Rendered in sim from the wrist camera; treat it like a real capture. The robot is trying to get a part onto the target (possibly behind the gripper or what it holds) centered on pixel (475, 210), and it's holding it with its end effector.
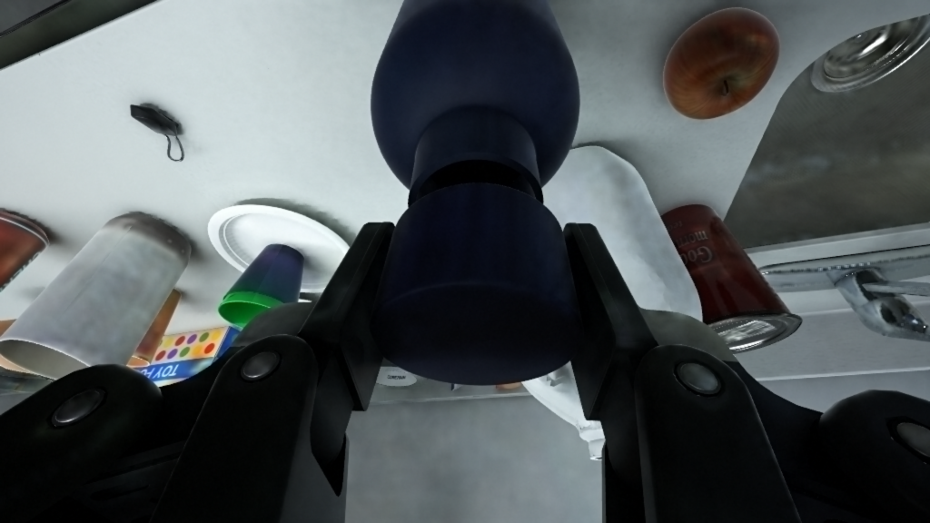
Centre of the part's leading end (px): (477, 251)
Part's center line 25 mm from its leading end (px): (474, 341)
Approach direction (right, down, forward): [0.02, -0.79, 0.61]
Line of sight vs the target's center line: 44°
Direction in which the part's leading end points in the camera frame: [0.04, -0.75, 0.66]
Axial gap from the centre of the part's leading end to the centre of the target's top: 13 mm
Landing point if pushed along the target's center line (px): (476, 215)
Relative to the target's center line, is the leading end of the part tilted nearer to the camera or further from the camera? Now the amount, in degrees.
Further, 4°
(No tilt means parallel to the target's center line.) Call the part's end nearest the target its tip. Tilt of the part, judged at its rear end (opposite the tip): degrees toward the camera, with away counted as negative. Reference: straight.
4°
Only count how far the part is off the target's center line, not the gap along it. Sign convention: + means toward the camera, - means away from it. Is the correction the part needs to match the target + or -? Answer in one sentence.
The correction is +.
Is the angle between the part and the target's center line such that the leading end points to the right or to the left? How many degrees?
Right, 1°
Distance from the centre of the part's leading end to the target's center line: 2 mm
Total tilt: 4°
